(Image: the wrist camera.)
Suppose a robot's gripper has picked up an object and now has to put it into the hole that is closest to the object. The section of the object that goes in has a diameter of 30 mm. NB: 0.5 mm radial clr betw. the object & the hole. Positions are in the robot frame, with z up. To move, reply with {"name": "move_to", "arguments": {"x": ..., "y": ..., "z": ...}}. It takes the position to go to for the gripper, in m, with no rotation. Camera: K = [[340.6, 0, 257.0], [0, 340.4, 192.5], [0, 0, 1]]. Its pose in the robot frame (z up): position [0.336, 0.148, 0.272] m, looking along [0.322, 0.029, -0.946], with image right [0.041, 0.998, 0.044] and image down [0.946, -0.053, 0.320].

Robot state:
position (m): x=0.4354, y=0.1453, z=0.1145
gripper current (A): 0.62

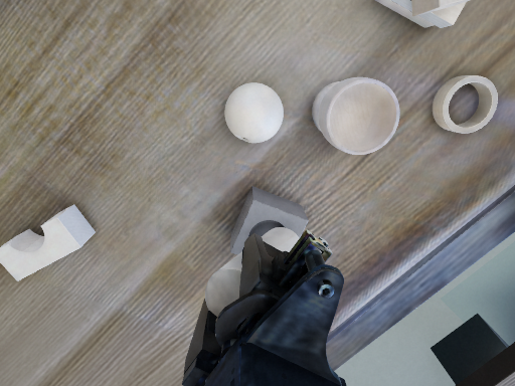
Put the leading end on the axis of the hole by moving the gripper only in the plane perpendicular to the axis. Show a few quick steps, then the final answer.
Now at x=0.4354, y=0.1453, z=0.1145
Move by x=0.0033, y=-0.0076, z=0.0000
x: 0.4354 + 0.0033 = 0.4387
y: 0.1453 - 0.0076 = 0.1377
z: 0.1145 + 0.0000 = 0.1145
Final answer: {"name": "move_to", "arguments": {"x": 0.4387, "y": 0.1377, "z": 0.1145}}
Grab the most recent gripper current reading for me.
0.62 A
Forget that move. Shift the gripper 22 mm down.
{"name": "move_to", "arguments": {"x": 0.4354, "y": 0.1453, "z": 0.0925}}
